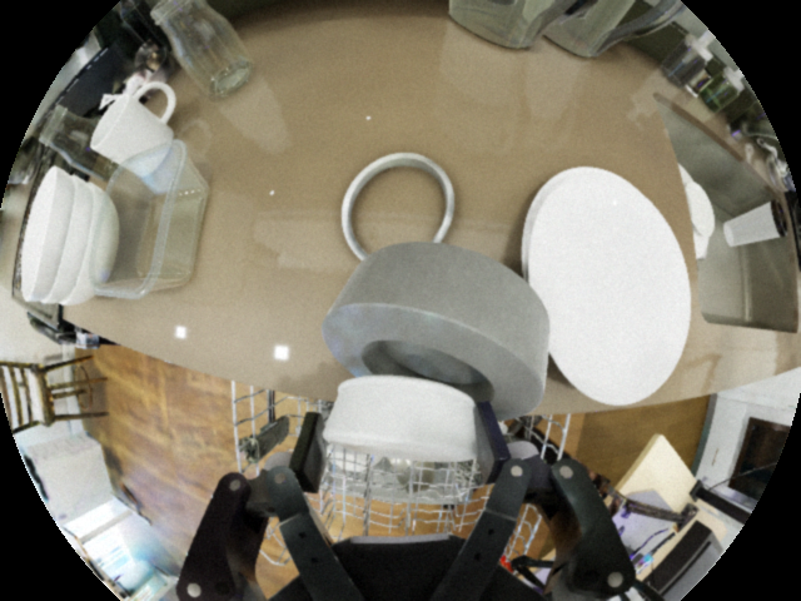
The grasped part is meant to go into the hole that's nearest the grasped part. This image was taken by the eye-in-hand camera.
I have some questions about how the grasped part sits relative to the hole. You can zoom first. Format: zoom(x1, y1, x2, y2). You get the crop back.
zoom(250, 260, 510, 520)
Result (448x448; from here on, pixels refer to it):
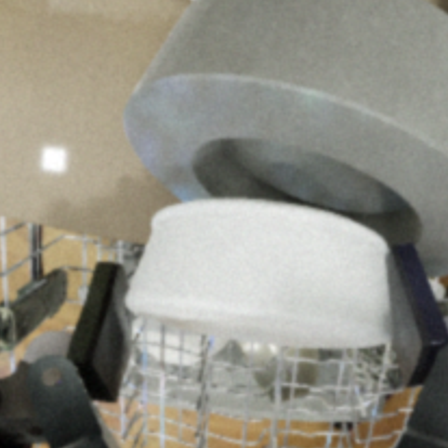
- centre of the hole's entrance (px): (302, 207)
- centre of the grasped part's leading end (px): (269, 238)
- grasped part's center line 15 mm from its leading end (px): (263, 287)
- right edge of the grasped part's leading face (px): (380, 251)
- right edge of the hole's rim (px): (414, 245)
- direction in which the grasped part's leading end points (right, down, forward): [0.13, -0.79, 0.59]
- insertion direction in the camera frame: [0.36, -0.75, 0.56]
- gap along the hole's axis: 13 mm
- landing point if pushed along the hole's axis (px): (284, 200)
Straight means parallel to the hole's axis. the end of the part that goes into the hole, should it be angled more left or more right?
right
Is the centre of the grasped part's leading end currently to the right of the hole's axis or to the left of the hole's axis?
left
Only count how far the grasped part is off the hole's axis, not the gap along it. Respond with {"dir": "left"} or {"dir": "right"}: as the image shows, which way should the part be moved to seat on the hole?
{"dir": "right"}
